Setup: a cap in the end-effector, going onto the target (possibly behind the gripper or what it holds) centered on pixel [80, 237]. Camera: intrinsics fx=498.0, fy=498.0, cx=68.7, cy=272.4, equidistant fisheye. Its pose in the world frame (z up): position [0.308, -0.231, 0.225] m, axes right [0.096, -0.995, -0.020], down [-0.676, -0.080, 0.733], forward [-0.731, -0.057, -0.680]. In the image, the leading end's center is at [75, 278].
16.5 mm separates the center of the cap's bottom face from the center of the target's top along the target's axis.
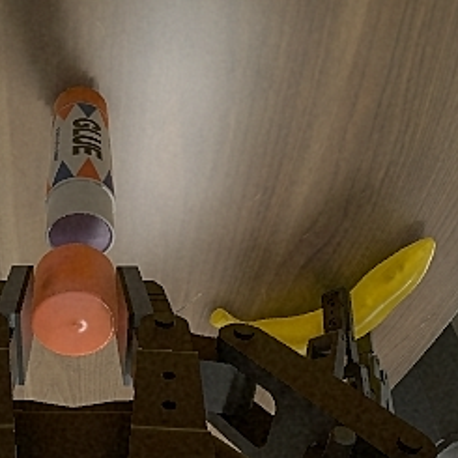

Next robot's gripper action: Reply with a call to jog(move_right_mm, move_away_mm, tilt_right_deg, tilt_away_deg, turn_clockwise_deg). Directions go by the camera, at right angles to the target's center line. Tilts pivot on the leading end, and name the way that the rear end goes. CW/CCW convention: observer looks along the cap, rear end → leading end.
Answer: jog(1.5, -3.1, 0, 13, 0)
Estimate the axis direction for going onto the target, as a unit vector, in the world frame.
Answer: [0.00, 0.00, -1.00]
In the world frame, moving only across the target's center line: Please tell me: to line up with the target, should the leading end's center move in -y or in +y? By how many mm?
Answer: -y, 1.2 mm
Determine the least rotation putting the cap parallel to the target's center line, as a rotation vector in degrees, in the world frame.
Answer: [1, -13, 0]
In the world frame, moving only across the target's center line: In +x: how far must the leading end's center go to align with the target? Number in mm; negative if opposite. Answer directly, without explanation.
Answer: 3.3
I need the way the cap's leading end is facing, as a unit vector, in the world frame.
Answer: [-0.23, -0.02, -0.97]
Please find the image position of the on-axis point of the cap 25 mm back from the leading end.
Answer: [74, 325]
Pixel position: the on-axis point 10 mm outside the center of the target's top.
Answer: [80, 257]
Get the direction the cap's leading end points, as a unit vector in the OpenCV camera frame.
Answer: [0.02, -0.55, 0.83]
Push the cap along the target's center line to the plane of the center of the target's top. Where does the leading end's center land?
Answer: [75, 244]
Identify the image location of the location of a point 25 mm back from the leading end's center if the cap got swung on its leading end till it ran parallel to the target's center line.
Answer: [74, 338]
